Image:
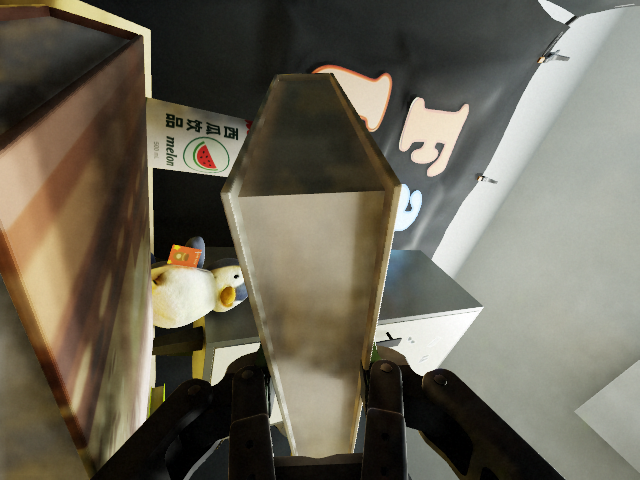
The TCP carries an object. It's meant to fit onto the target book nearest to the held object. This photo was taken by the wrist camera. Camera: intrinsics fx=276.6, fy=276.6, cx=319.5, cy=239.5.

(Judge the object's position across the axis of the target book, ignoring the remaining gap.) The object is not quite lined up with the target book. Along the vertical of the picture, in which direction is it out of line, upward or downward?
Upward

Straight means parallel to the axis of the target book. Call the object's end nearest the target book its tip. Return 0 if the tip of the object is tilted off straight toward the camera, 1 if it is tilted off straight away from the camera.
1

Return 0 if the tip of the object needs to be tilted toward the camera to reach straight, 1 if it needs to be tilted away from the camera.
0

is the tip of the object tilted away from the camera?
yes
